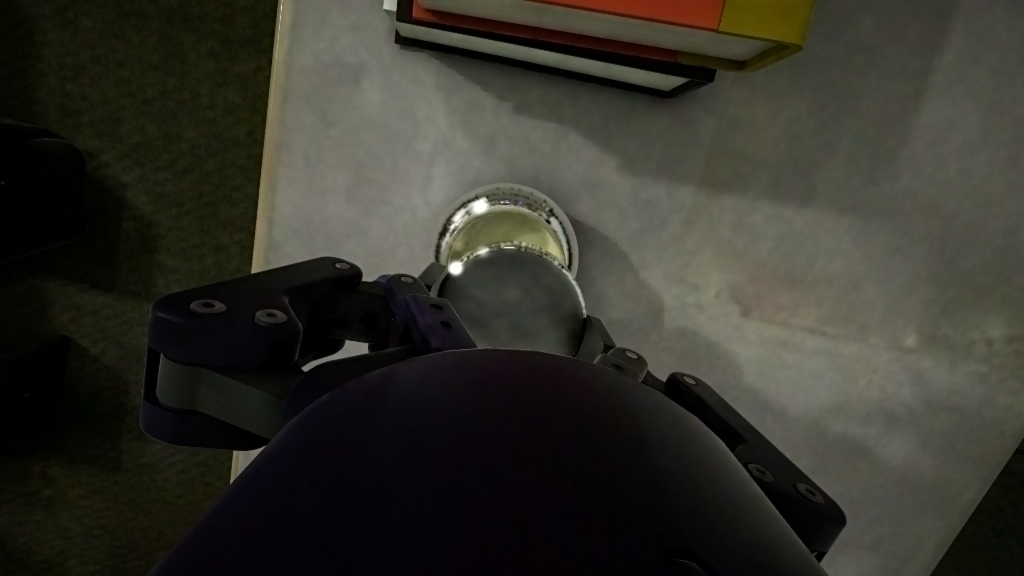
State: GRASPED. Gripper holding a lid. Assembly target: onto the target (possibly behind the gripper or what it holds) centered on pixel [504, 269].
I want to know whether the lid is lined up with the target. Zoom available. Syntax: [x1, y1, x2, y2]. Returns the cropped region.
[280, 160, 600, 480]
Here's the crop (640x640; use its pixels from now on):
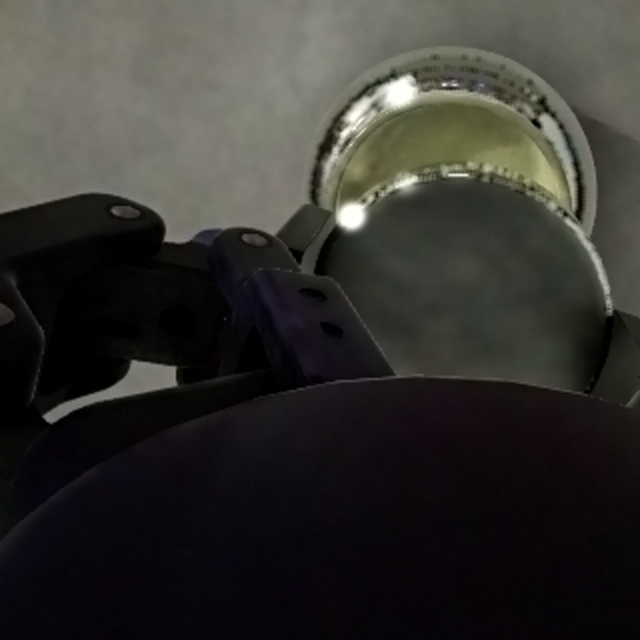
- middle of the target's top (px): (448, 219)
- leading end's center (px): (458, 305)
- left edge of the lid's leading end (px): (313, 305)
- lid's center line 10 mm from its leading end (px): (458, 320)
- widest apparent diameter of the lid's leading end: 290 px
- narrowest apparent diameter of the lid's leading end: 275 px
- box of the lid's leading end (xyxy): [314, 160, 604, 437]
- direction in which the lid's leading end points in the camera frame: [0.00, -0.25, 0.97]
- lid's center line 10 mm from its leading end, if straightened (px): (458, 321)
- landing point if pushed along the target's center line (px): (458, 269)
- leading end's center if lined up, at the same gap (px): (447, 249)
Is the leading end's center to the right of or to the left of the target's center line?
right
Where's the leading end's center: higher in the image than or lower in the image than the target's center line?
lower
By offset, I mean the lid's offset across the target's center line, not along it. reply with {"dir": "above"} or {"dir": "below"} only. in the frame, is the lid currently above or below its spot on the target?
{"dir": "below"}
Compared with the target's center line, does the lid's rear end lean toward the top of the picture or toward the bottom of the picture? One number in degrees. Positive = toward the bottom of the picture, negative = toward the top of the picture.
-1
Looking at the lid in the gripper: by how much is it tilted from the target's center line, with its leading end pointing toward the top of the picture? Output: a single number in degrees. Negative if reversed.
-1
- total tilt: 1°
